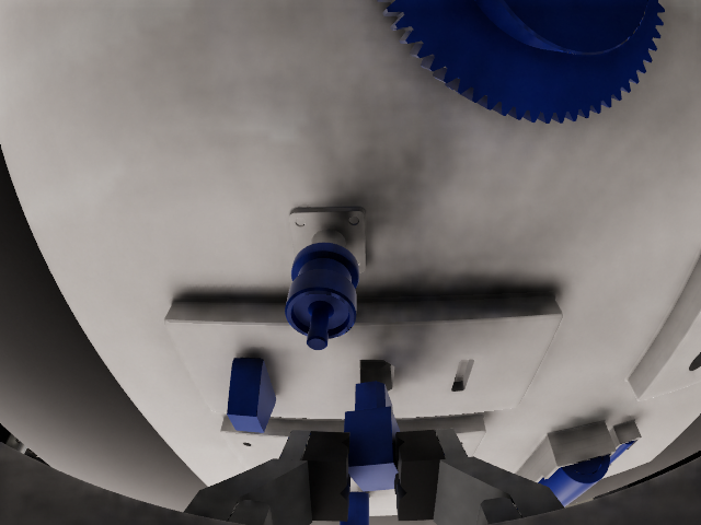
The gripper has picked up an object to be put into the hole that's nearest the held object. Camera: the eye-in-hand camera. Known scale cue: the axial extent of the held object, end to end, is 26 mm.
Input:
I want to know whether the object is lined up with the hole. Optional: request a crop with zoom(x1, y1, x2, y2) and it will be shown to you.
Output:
zoom(290, 320, 490, 520)
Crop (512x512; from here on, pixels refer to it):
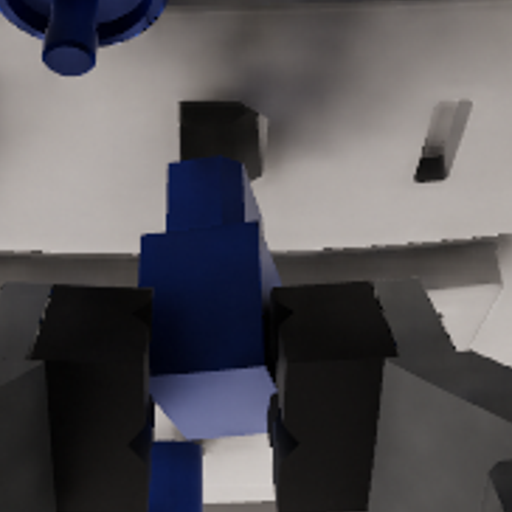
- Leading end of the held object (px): [219, 196]
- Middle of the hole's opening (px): [219, 149]
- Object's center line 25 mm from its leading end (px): [221, 397]
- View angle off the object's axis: 57.8°
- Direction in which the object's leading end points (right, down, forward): [0.03, -0.59, 0.81]
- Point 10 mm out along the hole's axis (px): [221, 219]
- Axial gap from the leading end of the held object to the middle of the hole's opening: 5.8 mm
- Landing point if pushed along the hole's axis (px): [217, 156]
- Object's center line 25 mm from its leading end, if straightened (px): [224, 395]
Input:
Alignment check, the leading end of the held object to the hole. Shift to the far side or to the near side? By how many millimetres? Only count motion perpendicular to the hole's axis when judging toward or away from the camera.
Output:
Near side, 1.5 mm
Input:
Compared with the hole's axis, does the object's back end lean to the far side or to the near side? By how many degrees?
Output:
Far side, 1.2°
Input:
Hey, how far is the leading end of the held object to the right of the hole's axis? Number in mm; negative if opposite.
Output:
-0.2
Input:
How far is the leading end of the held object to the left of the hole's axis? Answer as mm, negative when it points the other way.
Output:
0.2
